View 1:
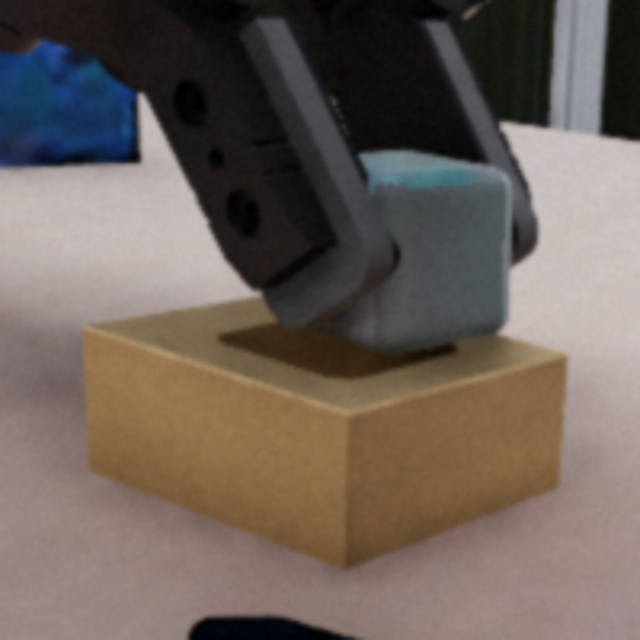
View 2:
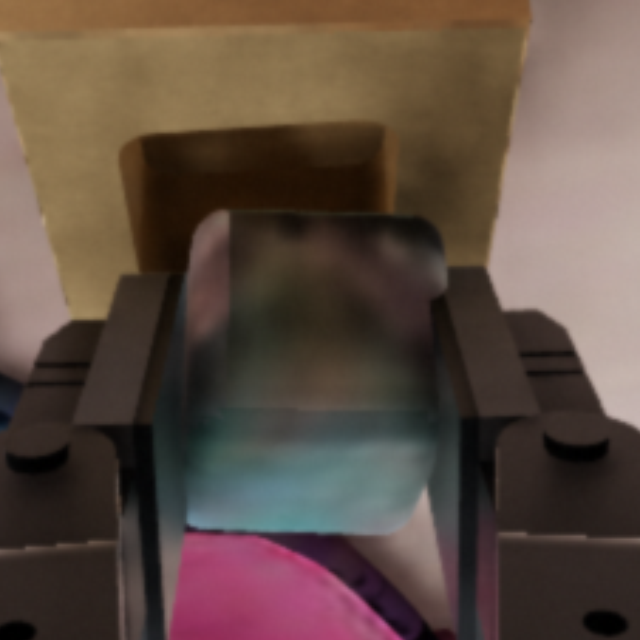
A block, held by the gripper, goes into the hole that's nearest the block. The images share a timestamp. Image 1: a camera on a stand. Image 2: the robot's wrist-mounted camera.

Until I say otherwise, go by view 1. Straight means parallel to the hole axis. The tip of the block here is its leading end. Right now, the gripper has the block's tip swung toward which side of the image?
Right
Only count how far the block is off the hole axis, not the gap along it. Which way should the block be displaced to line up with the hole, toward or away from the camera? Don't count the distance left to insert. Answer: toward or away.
away
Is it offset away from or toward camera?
Toward
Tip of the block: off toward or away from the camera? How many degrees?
Toward, 1.9°
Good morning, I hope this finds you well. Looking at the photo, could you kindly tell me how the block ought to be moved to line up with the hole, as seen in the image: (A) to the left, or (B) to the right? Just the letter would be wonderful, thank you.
A
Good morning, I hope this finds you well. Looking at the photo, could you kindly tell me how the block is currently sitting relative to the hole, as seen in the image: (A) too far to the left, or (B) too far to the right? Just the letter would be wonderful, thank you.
B
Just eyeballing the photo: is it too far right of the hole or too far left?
It's too far right.
